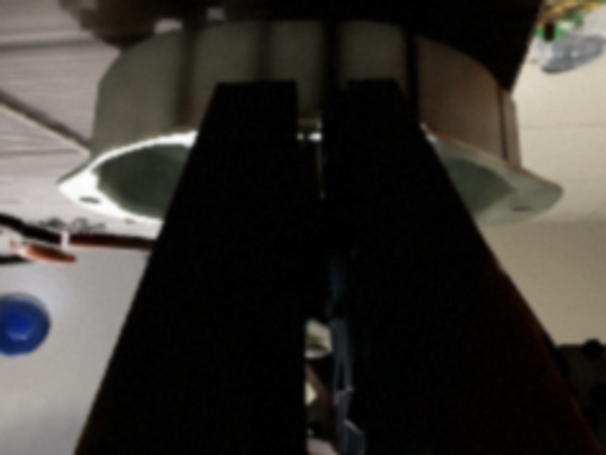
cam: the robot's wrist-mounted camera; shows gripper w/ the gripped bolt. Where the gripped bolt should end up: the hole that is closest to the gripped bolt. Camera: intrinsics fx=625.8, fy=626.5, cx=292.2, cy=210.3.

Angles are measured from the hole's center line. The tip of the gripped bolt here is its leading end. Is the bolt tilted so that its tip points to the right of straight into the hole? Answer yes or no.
no
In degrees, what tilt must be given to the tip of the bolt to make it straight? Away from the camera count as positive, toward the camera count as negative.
-20°
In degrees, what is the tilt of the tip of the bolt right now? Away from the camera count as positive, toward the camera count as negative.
+20°
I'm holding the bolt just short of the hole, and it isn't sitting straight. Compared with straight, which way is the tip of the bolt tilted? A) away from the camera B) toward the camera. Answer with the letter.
A
